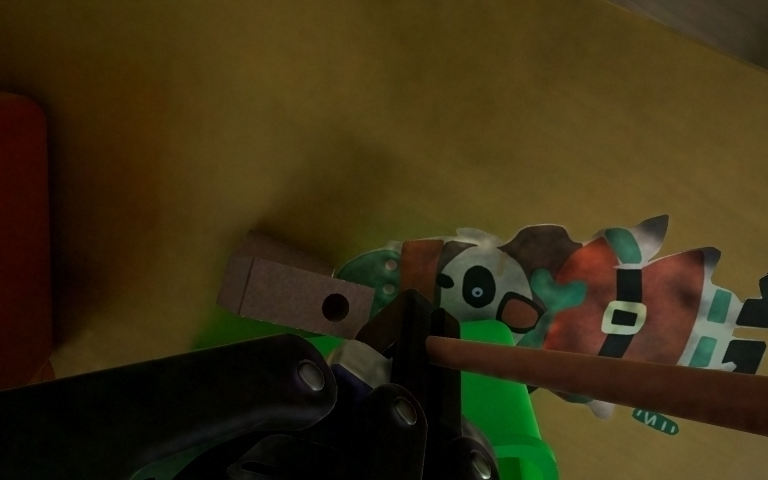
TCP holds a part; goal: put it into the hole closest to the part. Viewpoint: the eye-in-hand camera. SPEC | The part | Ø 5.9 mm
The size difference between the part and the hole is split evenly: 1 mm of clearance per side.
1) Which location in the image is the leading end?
[361, 338]
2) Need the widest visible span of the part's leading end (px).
21 px
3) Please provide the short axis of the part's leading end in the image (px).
19 px
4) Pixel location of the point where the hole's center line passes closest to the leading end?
[338, 308]
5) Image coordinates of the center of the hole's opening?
[335, 307]
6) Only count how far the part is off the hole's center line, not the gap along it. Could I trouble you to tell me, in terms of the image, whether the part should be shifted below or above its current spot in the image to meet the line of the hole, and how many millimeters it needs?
Above, 6.0 mm
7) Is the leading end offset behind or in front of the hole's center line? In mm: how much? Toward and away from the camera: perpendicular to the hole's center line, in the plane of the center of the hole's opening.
Behind, 9.0 mm
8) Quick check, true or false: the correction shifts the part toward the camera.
True
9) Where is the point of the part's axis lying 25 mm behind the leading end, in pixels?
[399, 344]
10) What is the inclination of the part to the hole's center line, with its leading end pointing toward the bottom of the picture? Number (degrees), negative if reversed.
4
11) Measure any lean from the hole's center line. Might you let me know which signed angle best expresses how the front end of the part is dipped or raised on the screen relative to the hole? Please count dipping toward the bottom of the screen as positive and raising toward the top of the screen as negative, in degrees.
+4°
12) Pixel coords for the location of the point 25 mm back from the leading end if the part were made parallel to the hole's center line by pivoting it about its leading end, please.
[399, 351]
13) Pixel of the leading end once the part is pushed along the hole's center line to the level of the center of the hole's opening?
[358, 337]
